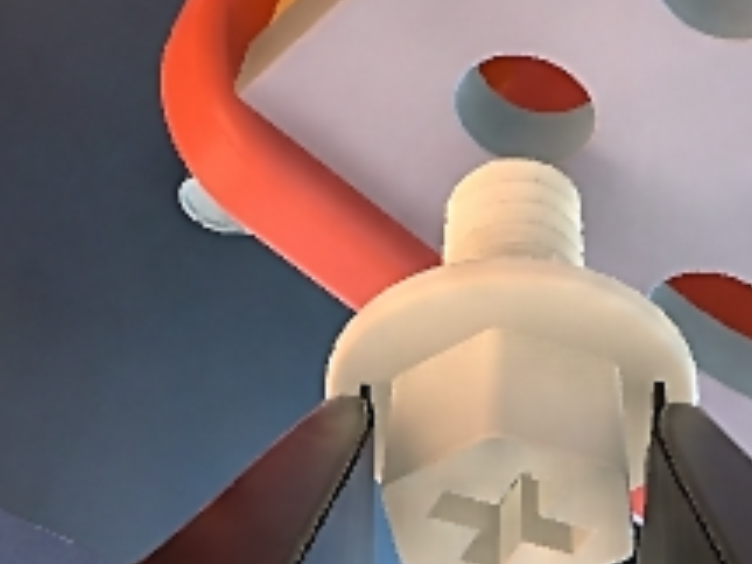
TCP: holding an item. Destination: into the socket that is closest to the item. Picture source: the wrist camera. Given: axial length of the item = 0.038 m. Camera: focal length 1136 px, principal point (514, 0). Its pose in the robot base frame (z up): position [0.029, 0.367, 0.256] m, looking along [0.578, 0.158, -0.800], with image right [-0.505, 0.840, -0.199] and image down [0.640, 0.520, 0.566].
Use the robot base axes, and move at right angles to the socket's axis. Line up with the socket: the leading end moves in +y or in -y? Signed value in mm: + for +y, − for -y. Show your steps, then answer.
Move right ≈ -1.8 mm, along [-0.33, 0.94, 0.00]
Move away from the camera ≈ -6.9 mm, along [0.94, 0.33, 0.00]
y: -1.8 × 0.94 + -6.9 × 0.33 = -4.0 mm
Answer: -4.0
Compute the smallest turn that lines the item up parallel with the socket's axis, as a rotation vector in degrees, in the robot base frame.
[8, 8, 0]
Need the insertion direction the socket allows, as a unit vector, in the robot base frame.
[0.00, 0.00, -1.00]
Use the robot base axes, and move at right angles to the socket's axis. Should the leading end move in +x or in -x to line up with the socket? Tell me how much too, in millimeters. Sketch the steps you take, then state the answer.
Move right ≈ -1.8 mm, along [-0.33, 0.94, 0.00]
Move away from the camera ≈ -6.9 mm, along [0.94, 0.33, 0.00]
x: -1.8 × -0.33 + -6.9 × 0.94 = -5.9 mm
Answer: 5.9 mm -x
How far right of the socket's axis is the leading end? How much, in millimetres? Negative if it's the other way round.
+1.8
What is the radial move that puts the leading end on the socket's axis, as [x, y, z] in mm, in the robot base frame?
[-5.9, -4.0, 0.0]
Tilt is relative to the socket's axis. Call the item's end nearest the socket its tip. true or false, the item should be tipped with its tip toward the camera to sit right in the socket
true
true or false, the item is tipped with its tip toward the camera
false
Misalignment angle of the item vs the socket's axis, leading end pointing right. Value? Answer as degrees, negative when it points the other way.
-10
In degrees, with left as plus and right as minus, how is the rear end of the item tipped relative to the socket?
-10°
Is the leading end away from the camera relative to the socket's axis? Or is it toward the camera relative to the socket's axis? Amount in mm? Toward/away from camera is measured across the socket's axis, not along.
6.9 mm away
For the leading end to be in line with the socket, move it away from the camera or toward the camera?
Toward
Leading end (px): (517, 195)
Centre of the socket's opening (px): (524, 112)
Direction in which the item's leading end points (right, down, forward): [0.01, -0.54, 0.84]
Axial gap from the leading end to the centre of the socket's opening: 5.5 mm
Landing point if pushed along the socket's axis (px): (527, 160)
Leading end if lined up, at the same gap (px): (514, 146)
